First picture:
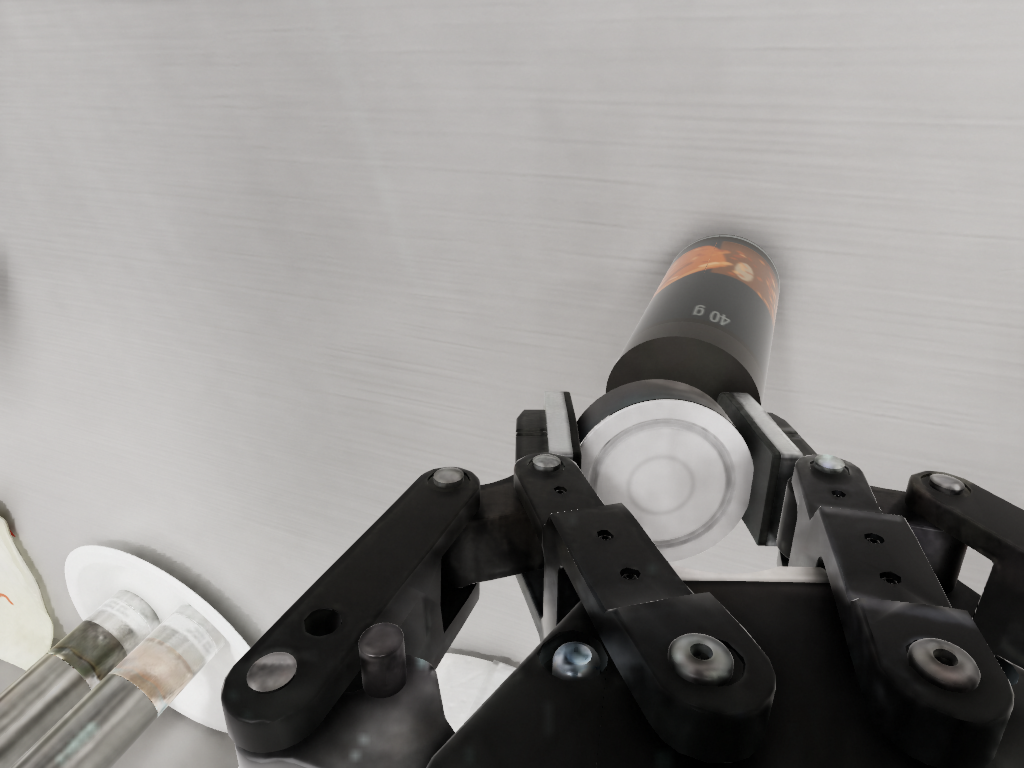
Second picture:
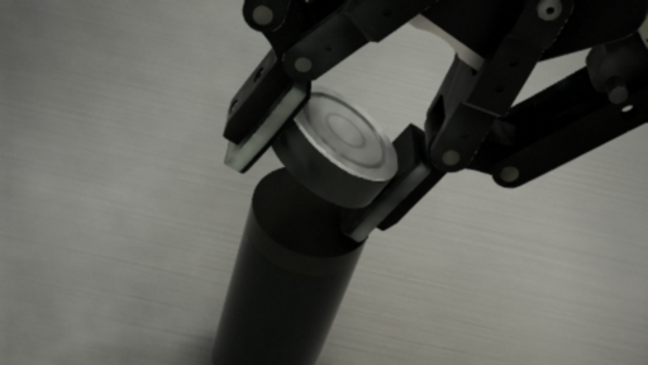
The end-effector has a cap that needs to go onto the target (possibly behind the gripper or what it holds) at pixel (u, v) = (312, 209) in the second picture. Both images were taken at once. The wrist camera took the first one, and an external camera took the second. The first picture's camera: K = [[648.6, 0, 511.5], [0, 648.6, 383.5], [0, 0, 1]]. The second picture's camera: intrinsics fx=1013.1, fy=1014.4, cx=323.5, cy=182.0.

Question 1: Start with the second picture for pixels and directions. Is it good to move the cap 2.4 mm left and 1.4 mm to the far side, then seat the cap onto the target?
Not yet. That move goes the wrong way. Swing the cap's rear end 19 deg left and 14 deg to the near side, pivoting on its leading end. Shift the cap 2.4 mm right and 1.4 mm to the far side. Then slide it straight on.
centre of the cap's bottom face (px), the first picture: [650, 459]
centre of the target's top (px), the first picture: [679, 405]
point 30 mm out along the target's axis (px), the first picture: [656, 472]
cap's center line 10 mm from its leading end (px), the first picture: [658, 479]
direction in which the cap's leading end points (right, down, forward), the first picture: [0.02, -0.35, 0.94]
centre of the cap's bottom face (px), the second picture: [321, 158]
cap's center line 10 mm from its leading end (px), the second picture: [340, 136]
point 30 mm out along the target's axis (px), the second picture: [334, 145]
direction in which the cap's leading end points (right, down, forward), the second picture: [-0.57, 0.67, 0.47]
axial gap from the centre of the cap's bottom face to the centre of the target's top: 24.1 mm
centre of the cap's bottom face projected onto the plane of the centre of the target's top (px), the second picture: [304, 210]
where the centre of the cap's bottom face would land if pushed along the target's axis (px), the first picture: [669, 407]
